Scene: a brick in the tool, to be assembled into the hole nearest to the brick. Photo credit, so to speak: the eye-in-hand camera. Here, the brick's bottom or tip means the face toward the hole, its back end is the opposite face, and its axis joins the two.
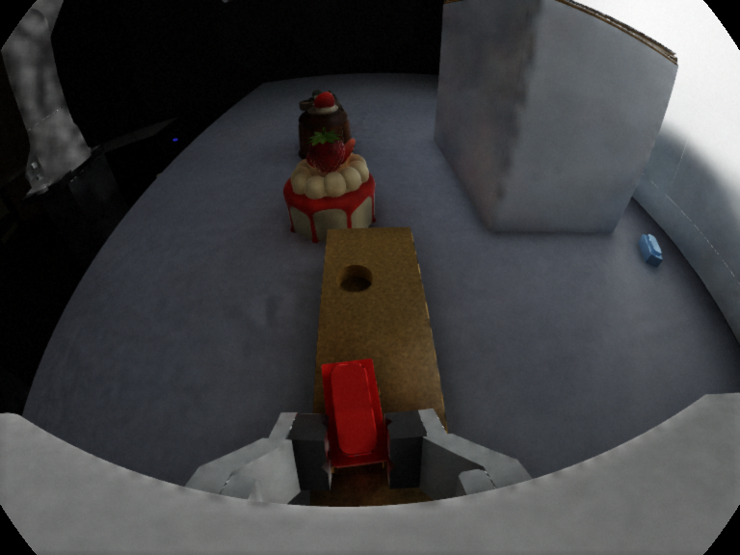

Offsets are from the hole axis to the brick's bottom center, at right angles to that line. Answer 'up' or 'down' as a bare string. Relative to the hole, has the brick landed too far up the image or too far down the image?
up
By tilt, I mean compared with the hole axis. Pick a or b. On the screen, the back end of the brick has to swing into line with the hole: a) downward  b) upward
b
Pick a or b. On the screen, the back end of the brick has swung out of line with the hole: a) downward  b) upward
a
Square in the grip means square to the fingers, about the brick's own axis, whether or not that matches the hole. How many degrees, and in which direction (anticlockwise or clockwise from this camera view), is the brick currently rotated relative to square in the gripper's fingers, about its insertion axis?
6°, anticlockwise
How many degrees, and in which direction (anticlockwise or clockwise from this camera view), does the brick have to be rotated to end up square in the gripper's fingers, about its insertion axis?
6°, clockwise
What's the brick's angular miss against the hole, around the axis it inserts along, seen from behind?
7 degrees counterclockwise
